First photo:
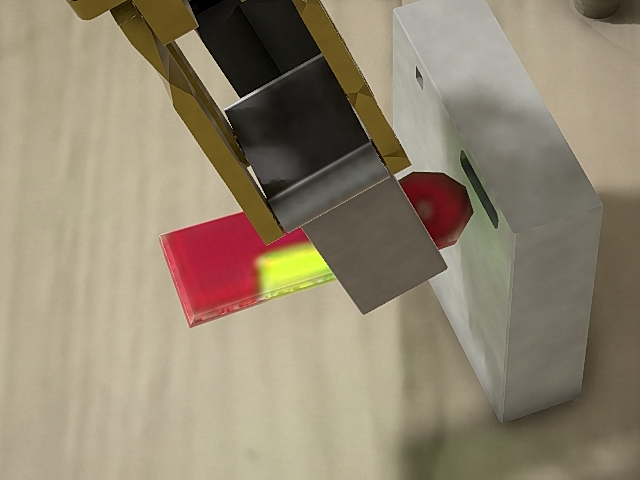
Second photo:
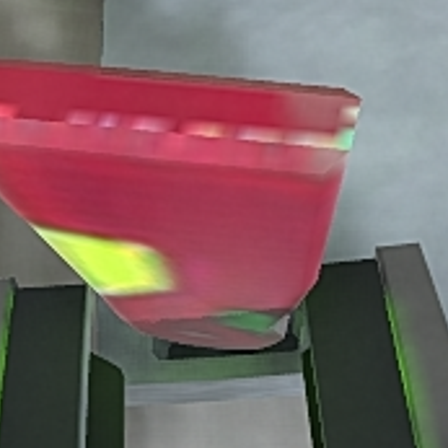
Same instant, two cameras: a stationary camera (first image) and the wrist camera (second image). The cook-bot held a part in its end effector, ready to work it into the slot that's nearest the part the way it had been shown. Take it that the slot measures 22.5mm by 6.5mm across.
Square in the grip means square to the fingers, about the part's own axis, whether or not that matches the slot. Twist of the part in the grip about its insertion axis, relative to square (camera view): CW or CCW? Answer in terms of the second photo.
CW
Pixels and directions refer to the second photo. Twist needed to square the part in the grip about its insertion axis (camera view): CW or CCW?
CCW
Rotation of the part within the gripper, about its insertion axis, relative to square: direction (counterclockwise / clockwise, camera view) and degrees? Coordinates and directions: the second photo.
clockwise, 11°
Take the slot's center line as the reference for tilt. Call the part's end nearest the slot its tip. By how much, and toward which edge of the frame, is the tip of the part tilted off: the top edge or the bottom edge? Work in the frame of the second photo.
3° toward the top edge
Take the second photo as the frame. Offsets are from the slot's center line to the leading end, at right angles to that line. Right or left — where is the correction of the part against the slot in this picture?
Right
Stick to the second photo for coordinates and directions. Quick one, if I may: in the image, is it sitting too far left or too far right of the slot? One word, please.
left
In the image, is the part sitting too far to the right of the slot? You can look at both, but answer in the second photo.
No
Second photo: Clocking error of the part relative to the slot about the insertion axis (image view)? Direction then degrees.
CW 10 deg
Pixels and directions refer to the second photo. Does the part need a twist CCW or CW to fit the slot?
It needs a 10° twist CCW.
